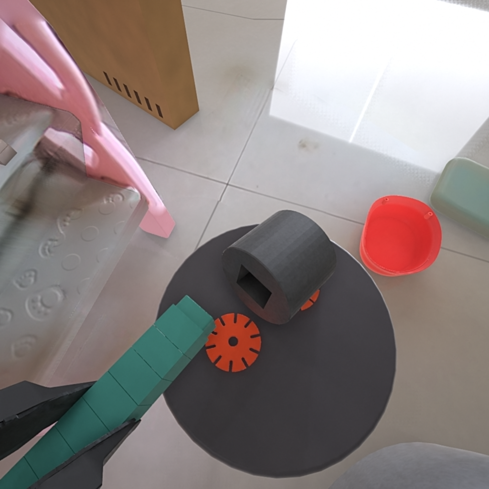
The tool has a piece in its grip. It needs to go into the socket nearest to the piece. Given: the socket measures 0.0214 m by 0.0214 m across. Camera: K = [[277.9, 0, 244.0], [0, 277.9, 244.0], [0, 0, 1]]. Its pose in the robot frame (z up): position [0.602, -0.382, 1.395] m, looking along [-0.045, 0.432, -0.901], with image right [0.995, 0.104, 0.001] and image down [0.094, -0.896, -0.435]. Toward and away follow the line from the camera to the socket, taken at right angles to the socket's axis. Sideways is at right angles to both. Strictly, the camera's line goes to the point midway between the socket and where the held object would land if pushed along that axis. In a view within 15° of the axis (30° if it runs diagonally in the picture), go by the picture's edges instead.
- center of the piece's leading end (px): (202, 311)
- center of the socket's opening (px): (252, 287)
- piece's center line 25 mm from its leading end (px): (166, 350)
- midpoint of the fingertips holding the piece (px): (124, 399)
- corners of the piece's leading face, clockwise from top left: (186, 294), (213, 318), (216, 327), (192, 305)
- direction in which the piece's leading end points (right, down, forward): [0.64, -0.67, 0.37]
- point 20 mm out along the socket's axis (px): (225, 311)
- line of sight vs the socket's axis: 65°
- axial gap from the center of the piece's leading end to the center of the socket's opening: 26 mm
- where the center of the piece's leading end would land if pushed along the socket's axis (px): (237, 281)
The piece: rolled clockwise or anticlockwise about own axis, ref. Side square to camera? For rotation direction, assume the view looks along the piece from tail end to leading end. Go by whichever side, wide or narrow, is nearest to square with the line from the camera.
anticlockwise
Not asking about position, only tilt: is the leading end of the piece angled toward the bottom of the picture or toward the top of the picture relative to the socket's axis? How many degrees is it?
8° up
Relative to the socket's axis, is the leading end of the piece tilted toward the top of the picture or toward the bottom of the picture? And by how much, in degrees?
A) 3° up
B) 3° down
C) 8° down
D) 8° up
D
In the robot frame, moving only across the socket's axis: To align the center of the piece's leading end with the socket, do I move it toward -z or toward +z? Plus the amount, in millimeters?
8 mm +z
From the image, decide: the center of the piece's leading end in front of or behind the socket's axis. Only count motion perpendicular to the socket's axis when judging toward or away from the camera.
behind
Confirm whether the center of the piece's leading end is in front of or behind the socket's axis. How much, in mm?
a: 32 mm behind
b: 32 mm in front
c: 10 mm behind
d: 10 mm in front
c
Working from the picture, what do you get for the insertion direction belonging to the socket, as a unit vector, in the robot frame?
[0.62, 0.75, -0.21]
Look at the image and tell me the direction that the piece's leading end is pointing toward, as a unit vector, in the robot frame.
[0.56, 0.83, -0.05]
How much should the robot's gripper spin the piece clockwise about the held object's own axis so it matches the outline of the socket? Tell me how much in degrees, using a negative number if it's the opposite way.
3
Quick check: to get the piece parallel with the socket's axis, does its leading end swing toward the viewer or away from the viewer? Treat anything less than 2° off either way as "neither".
away
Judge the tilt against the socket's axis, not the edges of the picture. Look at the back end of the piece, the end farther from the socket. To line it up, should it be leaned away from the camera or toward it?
Toward it
